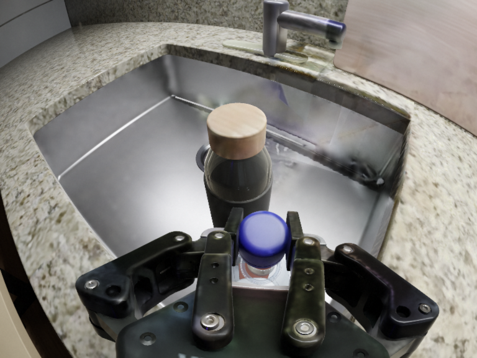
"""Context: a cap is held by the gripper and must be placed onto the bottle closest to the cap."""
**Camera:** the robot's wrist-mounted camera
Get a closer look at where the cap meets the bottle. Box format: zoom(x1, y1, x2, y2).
zoom(230, 200, 330, 300)
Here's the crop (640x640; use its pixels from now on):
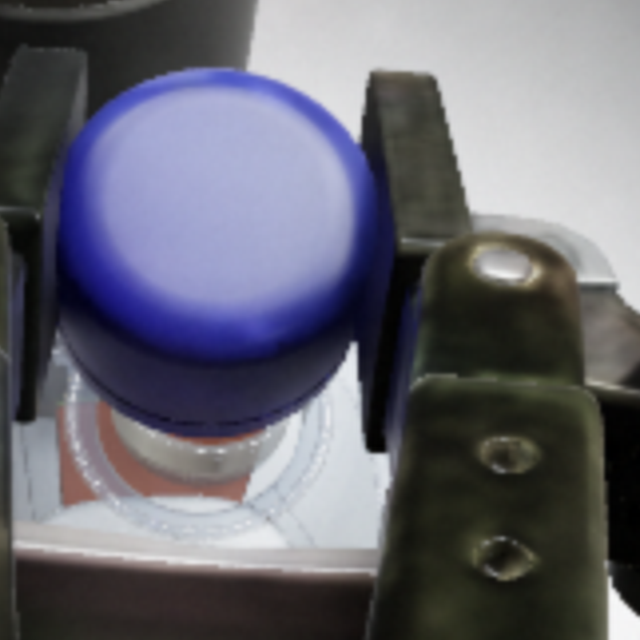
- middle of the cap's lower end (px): [207, 295]
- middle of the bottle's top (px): [210, 354]
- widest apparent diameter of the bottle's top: 226 px
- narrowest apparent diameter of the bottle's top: 205 px
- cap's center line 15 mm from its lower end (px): [213, 231]
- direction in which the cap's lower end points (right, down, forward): [0.05, 0.63, 0.77]
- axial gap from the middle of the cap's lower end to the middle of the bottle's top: 17.2 mm
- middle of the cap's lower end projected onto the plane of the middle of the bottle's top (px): [197, 357]
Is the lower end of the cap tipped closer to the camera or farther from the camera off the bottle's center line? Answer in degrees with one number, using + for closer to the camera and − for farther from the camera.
-1
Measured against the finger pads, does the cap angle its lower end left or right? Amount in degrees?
0°
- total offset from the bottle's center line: 1.5 mm
